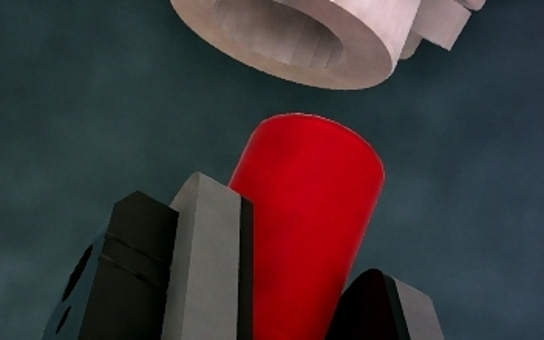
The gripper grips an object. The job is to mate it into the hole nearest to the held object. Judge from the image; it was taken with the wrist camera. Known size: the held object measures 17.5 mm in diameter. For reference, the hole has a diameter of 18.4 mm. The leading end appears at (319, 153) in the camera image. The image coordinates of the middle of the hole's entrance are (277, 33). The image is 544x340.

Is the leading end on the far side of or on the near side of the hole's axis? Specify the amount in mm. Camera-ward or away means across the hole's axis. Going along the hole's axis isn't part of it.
1 mm to the near side

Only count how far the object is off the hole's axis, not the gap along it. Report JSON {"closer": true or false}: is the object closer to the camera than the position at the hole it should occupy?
{"closer": true}

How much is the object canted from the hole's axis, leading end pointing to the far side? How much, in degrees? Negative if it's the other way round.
15

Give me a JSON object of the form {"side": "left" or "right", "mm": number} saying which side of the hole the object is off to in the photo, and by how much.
{"side": "right", "mm": 11}

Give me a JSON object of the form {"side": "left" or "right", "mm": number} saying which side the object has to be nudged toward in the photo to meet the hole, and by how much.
{"side": "left", "mm": 11}

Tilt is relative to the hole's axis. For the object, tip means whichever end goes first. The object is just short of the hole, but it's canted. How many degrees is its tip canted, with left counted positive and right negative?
-2°
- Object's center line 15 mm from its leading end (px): (278, 251)
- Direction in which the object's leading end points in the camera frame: [0.40, -0.83, 0.39]
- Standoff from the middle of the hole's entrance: 13 mm
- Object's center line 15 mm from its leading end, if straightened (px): (276, 262)
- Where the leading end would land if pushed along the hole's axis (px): (356, 60)
